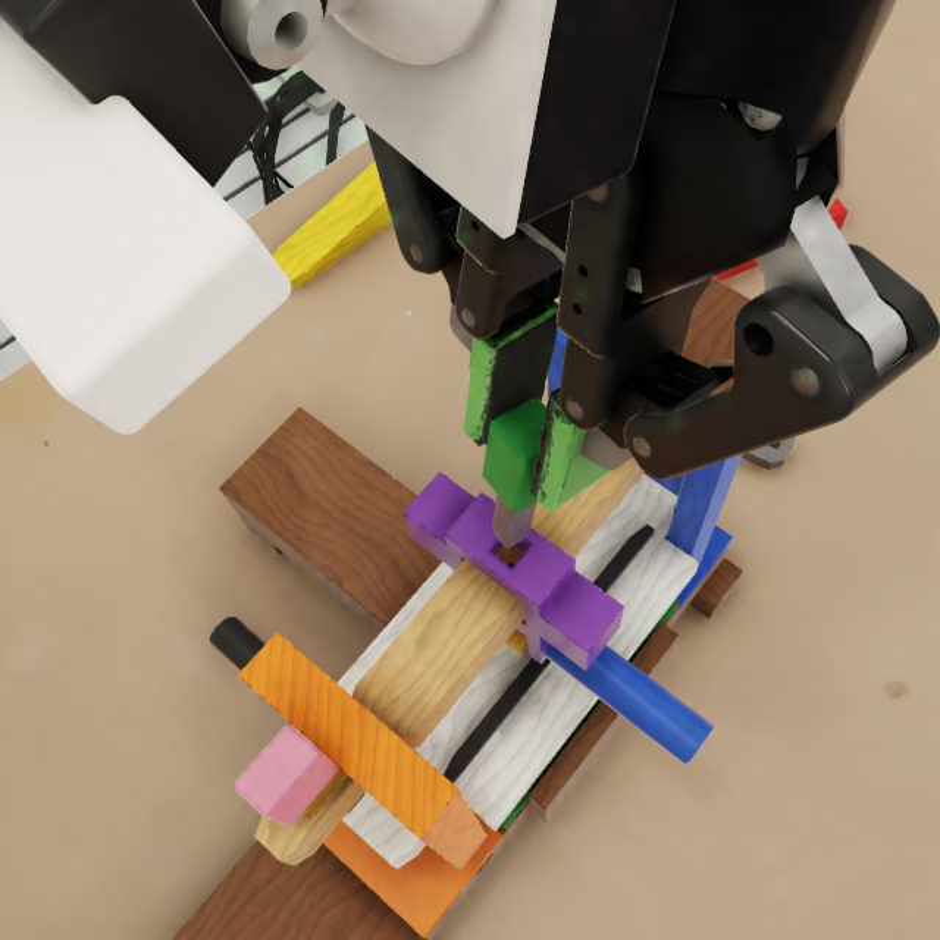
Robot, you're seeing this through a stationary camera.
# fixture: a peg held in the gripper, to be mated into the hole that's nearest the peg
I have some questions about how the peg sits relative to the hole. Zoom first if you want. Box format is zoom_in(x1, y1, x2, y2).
zoom_in(430, 470, 580, 620)
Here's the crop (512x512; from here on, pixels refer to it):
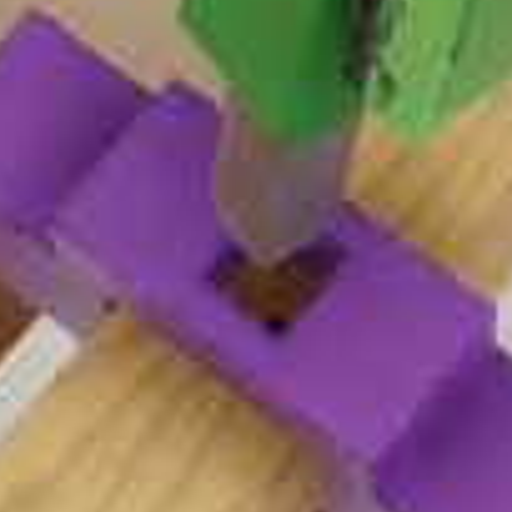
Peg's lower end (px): (266,236)
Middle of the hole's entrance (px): (269,264)
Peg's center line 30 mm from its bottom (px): (309,30)
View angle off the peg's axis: 32.7°
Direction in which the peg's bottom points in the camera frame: [-0.08, 0.59, 0.81]
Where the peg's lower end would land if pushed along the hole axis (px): (270,271)
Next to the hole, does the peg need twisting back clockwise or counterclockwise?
counterclockwise
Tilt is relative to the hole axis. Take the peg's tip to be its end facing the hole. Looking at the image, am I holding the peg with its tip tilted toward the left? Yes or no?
Yes
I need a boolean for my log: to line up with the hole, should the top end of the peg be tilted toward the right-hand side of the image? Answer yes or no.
no
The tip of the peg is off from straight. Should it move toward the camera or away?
away
